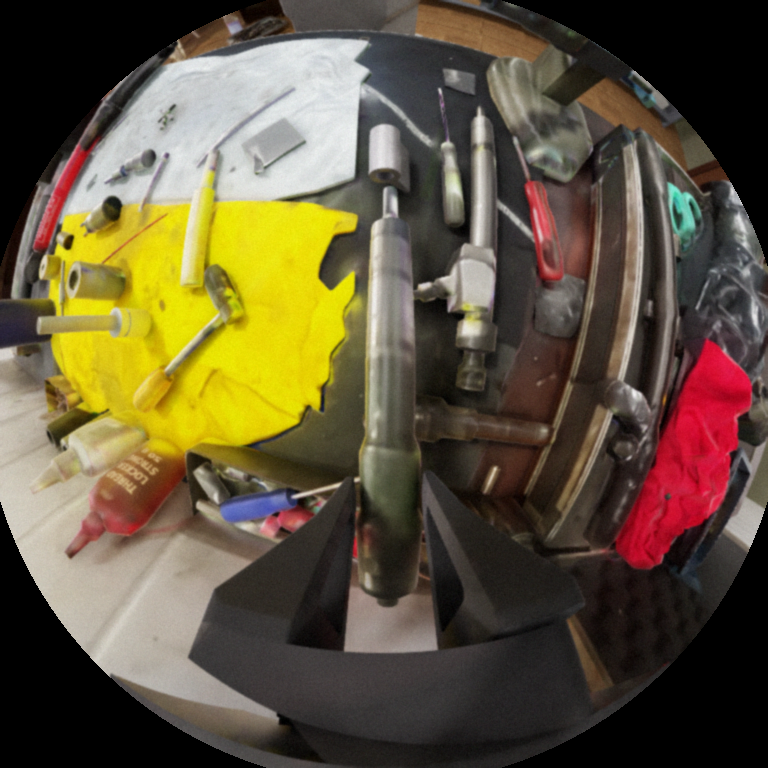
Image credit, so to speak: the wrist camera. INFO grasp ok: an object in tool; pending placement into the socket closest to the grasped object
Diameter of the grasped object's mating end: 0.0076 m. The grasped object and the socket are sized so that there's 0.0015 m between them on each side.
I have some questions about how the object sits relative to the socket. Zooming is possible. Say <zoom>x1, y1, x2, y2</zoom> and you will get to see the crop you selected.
<zoom>350, 110, 480, 240</zoom>
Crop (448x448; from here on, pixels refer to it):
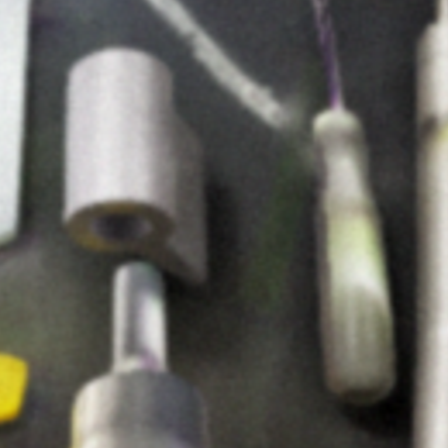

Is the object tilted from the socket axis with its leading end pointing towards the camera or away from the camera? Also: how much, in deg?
16° away

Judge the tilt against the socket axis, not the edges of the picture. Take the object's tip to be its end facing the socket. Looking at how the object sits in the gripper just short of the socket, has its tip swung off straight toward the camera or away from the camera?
Its tip has swung 16° away from the camera.

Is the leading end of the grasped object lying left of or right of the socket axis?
right

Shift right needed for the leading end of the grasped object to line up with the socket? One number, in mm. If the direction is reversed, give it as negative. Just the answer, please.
-3.1

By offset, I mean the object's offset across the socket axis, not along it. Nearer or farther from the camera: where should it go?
farther

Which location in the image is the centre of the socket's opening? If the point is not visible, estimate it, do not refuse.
(120, 227)

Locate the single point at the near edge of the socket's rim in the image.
(119, 212)

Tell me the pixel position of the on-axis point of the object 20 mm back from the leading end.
(139, 365)

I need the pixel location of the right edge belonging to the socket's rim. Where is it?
(151, 227)

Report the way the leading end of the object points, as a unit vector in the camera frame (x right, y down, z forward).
[0.00, -1.00, 0.08]

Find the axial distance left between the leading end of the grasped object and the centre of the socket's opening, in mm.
17.7

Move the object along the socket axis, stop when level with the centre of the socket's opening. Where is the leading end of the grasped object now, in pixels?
(138, 188)
